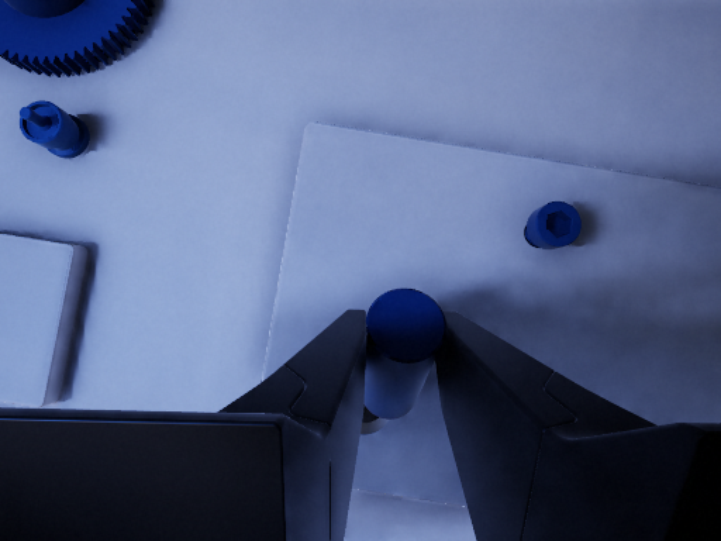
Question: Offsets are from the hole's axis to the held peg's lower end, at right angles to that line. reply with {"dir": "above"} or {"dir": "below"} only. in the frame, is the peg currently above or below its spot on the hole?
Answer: {"dir": "above"}

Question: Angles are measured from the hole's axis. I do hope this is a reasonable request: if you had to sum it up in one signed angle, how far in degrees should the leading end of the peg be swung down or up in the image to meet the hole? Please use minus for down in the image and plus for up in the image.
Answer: +25°

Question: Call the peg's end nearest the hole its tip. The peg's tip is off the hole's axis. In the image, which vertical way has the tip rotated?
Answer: Down

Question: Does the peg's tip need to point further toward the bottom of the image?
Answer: No

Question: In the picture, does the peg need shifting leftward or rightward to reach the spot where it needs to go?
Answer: It needs shifting leftward.

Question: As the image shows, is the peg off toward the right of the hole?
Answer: Yes
